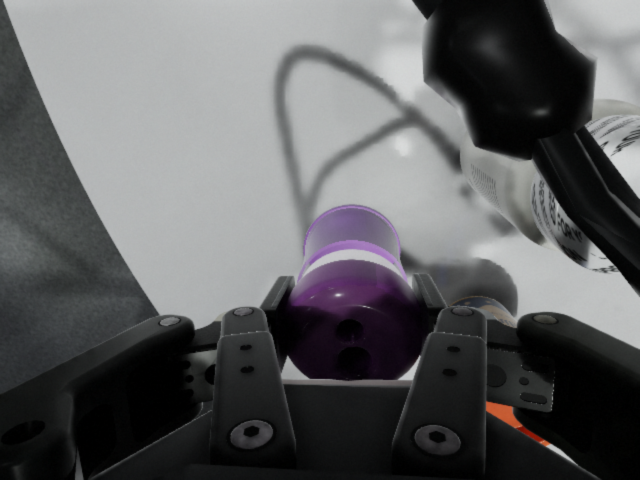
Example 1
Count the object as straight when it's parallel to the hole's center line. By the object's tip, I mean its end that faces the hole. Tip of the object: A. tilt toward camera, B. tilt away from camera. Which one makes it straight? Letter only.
B
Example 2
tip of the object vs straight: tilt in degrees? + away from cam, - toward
-6°
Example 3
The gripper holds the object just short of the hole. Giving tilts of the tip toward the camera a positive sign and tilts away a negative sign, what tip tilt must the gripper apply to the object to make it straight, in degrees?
-6°
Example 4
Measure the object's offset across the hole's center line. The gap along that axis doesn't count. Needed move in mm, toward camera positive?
-3 mm
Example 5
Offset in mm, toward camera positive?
3 mm
